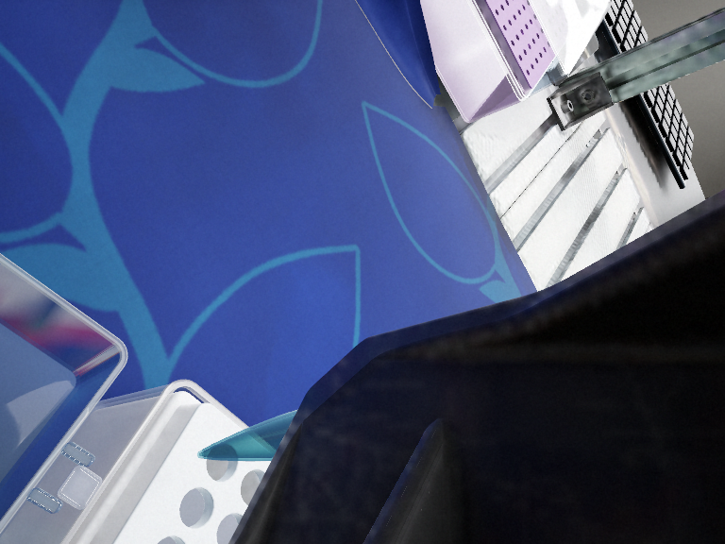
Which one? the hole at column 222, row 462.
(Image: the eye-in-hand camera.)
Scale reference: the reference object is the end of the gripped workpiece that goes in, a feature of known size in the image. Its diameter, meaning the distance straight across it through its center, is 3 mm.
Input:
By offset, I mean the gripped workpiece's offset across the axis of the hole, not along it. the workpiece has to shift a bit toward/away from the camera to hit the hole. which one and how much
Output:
away, 9.4 mm
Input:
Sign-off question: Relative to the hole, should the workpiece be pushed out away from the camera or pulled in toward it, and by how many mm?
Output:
Out away from the camera, 9.4 mm
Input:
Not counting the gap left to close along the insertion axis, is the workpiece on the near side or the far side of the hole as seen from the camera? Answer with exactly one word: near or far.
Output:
near
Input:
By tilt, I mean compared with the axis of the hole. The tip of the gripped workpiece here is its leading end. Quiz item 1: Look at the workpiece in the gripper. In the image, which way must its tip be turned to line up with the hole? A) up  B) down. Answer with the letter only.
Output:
A
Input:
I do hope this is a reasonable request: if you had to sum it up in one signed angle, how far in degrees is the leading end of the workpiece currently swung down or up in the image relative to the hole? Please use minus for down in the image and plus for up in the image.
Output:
-3°
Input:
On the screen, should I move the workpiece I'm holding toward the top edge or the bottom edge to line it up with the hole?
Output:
bottom
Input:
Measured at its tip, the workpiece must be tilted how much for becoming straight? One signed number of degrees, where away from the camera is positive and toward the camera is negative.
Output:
-13°
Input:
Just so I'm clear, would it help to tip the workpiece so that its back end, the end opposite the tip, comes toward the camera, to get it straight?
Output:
No
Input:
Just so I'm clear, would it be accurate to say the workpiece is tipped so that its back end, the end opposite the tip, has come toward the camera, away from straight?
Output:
Yes
